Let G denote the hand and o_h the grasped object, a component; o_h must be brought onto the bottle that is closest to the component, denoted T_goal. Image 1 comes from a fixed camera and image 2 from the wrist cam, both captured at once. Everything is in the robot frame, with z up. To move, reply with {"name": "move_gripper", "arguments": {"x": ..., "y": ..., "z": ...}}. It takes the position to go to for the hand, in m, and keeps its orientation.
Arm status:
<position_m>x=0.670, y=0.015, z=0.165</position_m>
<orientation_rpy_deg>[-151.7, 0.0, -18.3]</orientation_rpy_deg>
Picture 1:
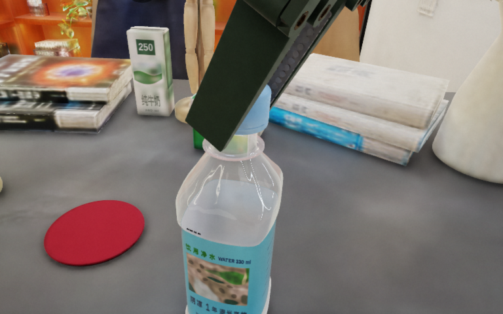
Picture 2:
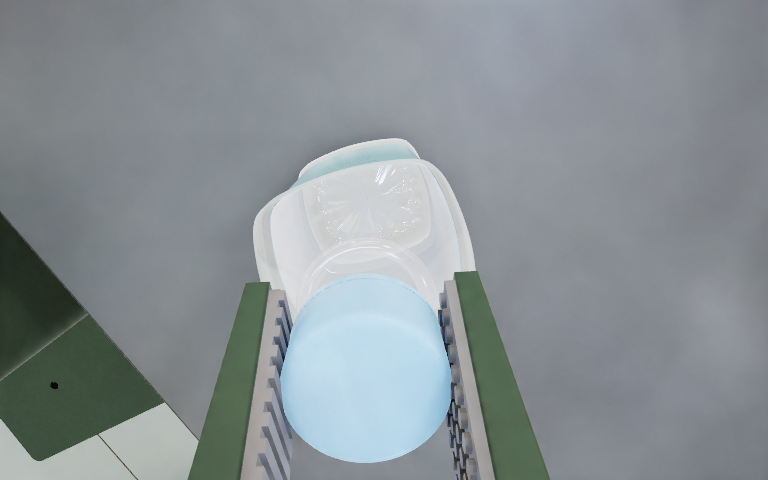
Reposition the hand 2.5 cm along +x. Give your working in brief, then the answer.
Now at x=0.670, y=0.015, z=0.165
Move by x=0.025, y=0.000, z=0.000
x: 0.670 + 0.025 = 0.695
y: 0.015 + 0.000 = 0.015
z: 0.165 + 0.000 = 0.165
Answer: {"name": "move_gripper", "arguments": {"x": 0.695, "y": 0.015, "z": 0.165}}

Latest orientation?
[-151.7, 0.0, -18.3]

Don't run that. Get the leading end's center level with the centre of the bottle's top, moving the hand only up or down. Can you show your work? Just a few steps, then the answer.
Now at x=0.670, y=0.015, z=0.165
Move by x=0.000, y=0.000, z=-0.014
x: 0.670 + 0.000 = 0.670
y: 0.015 + 0.000 = 0.015
z: 0.165 - 0.014 = 0.151
Answer: {"name": "move_gripper", "arguments": {"x": 0.670, "y": 0.015, "z": 0.151}}
